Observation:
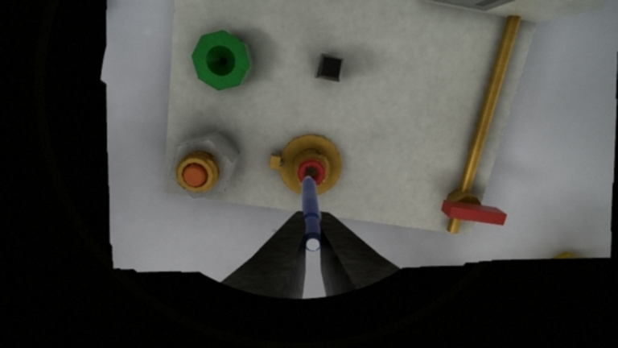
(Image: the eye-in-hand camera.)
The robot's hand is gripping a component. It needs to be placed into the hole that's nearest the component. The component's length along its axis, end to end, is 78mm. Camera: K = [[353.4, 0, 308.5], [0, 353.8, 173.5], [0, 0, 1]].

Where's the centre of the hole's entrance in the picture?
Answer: (311, 173)
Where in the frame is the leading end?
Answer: (308, 178)
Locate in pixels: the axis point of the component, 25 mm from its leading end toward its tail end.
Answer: (309, 193)
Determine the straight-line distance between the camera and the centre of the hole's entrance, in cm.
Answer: 22.8 cm
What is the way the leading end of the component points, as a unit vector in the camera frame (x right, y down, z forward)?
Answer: [-0.02, -0.29, 0.96]
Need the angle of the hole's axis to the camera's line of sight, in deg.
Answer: 16
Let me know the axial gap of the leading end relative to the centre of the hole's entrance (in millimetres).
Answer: 28
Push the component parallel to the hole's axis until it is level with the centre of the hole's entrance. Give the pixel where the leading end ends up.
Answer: (306, 166)
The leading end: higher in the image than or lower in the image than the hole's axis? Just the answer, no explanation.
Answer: higher
